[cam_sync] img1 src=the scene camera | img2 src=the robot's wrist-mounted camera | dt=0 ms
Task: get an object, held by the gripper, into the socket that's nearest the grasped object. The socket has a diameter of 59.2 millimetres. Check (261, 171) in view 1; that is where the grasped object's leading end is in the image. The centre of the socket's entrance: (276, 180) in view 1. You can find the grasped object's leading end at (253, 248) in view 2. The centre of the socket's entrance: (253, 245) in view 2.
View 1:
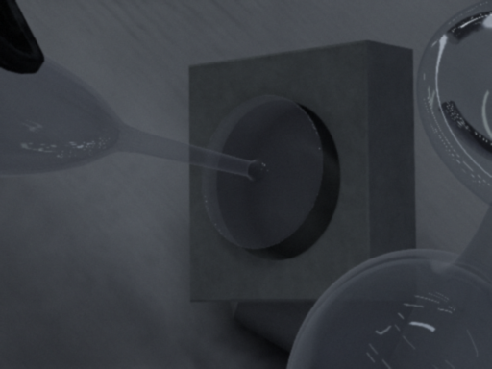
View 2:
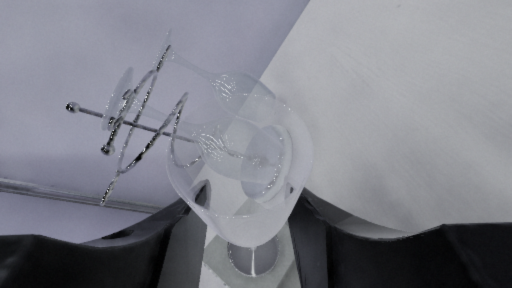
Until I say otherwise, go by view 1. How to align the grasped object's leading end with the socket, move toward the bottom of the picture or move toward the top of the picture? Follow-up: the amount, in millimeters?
2.6 mm down
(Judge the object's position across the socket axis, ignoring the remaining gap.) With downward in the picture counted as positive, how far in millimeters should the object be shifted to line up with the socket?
+2.6 mm
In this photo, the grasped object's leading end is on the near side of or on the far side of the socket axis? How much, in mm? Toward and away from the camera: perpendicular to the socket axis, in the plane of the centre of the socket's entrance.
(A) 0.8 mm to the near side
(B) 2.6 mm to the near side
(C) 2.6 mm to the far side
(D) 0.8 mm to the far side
C
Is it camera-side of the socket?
No.
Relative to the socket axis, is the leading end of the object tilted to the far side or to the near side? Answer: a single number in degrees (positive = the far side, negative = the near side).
1
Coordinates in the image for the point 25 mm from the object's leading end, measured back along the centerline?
(217, 161)
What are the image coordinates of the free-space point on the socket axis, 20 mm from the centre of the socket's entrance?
(240, 177)
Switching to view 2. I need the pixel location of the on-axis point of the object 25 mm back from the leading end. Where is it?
(253, 243)
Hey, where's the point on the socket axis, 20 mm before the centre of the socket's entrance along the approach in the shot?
(254, 240)
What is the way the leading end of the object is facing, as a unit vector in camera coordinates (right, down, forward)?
[0.02, 0.56, 0.83]
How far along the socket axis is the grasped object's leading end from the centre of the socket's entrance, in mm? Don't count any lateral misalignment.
5.5 mm
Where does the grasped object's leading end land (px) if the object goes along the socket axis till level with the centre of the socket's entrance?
(253, 249)
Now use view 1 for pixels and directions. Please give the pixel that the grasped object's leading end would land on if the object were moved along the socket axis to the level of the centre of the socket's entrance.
(271, 172)
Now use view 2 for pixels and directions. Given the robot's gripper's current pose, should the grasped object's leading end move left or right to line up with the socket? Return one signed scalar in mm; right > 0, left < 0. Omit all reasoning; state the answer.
-0.1
